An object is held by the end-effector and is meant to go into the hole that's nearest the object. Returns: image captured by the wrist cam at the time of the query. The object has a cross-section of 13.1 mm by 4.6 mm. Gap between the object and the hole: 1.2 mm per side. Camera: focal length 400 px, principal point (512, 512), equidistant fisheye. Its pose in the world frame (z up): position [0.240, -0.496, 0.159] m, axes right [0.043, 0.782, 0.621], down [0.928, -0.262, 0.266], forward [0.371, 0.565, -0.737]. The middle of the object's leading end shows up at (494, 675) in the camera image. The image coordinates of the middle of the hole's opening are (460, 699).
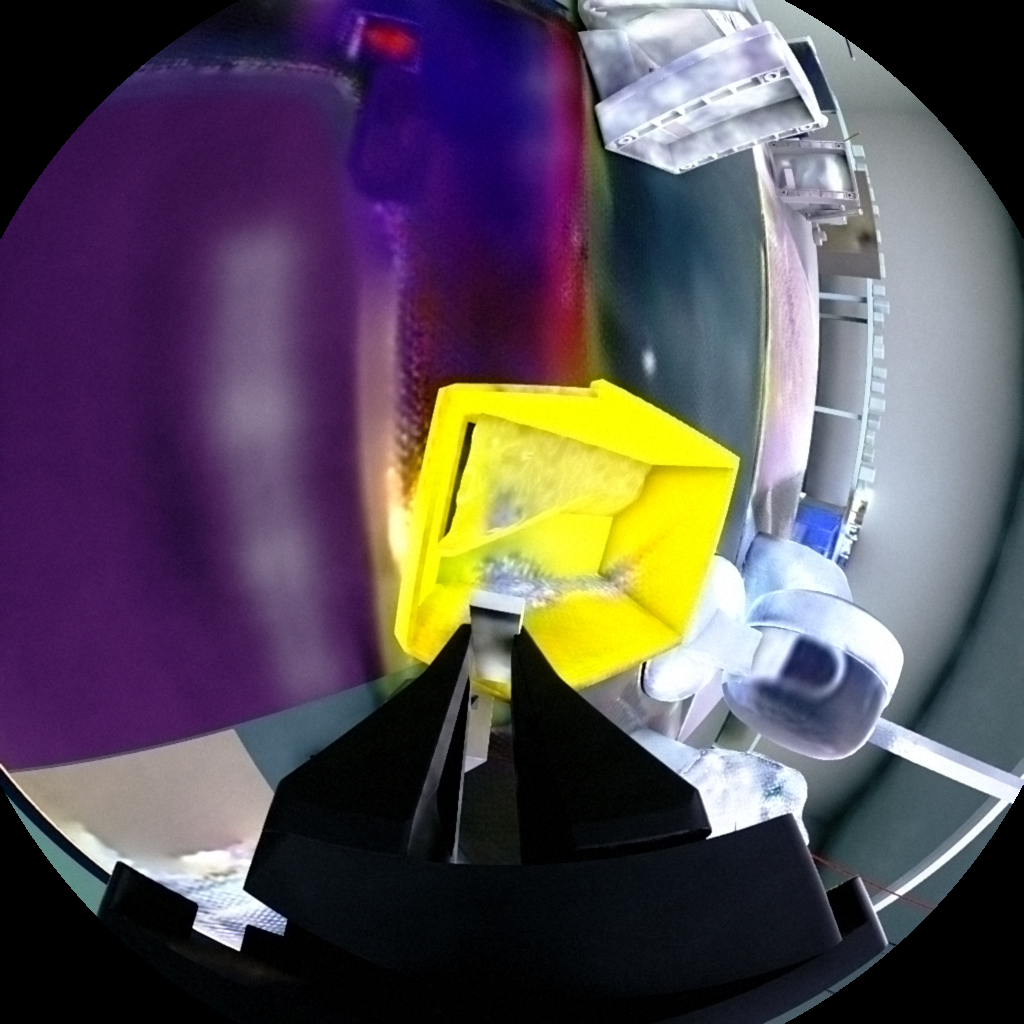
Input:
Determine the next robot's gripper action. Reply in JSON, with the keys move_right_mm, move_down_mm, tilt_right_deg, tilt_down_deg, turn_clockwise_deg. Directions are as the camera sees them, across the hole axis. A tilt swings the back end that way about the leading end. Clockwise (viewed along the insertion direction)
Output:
{"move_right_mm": -6.9, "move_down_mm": 1.7, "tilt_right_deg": 15, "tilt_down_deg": -3, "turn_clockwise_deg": -5}

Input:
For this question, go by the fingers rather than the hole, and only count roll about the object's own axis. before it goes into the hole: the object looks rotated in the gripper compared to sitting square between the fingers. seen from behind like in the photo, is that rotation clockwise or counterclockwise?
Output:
clockwise

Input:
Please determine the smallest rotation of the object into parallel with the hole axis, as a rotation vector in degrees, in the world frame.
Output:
[-7, 6, -12]

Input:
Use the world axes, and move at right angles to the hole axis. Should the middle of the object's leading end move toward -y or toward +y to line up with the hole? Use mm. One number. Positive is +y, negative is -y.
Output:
-6.5

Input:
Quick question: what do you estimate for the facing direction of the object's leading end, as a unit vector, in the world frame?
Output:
[0.90, 0.20, -0.40]
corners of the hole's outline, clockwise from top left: (443, 687), (479, 695), (477, 710), (440, 702)
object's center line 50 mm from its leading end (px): (497, 611)
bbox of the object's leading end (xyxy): [475, 665, 513, 684]
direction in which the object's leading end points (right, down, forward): [-0.05, 0.67, 0.74]
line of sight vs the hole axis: 21 degrees
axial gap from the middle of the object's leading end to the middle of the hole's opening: 28.0 mm
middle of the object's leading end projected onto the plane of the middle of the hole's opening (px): (476, 697)
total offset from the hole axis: 7.1 mm
